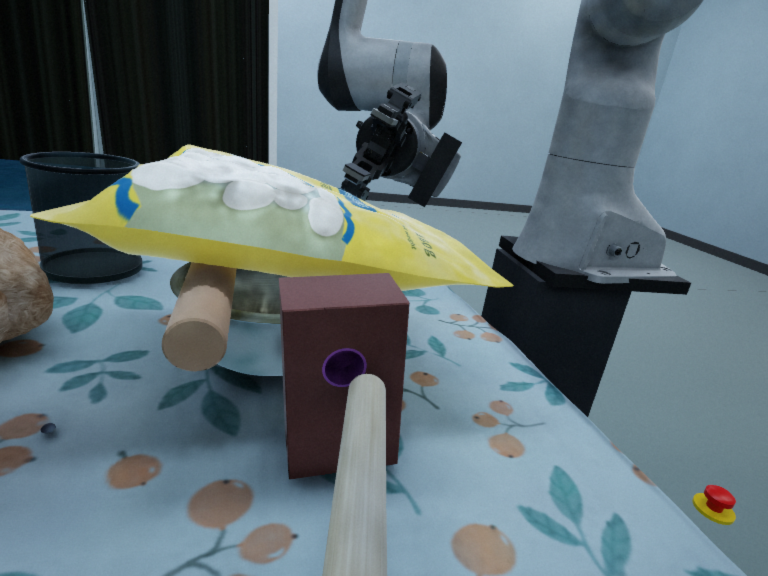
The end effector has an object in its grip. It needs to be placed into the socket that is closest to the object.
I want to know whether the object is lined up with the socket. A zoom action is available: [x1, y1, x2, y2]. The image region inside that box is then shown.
[300, 320, 470, 490]
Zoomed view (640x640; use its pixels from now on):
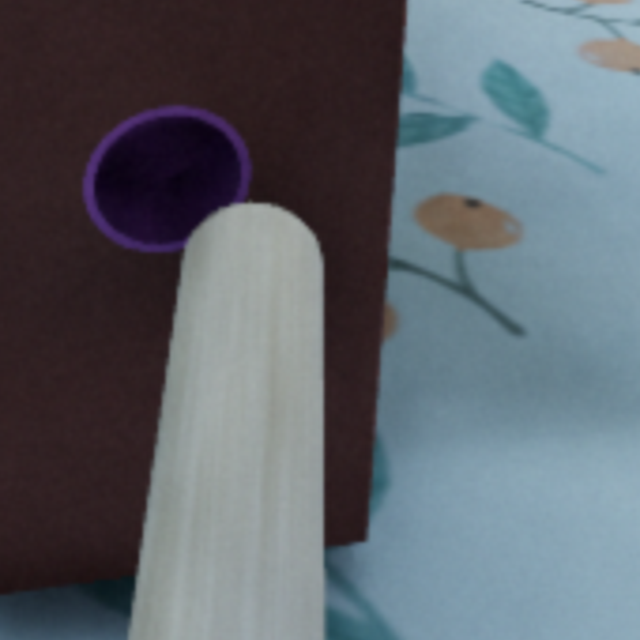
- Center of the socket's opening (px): (168, 180)
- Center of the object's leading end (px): (252, 262)
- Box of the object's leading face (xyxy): [183, 200, 321, 324]
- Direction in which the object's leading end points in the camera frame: [0.00, -0.29, 0.96]
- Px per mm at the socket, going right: 8.0
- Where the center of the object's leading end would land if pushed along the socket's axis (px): (230, 201)
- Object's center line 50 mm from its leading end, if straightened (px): (361, 563)

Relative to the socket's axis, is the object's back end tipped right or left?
Left

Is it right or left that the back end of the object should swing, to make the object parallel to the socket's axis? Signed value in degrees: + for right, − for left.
12

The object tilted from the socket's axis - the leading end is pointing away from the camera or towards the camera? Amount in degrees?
Away, 10 degrees

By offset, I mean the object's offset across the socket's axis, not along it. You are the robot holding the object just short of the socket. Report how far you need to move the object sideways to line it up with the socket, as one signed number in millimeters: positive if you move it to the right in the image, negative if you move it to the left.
-6.7 mm

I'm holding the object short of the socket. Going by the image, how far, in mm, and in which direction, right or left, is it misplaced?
6.7 mm, right

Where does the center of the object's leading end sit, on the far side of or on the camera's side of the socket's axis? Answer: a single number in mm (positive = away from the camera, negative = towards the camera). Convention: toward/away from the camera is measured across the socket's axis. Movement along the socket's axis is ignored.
6.1

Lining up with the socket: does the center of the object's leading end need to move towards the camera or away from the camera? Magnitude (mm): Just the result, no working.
Towards, 6.1 mm
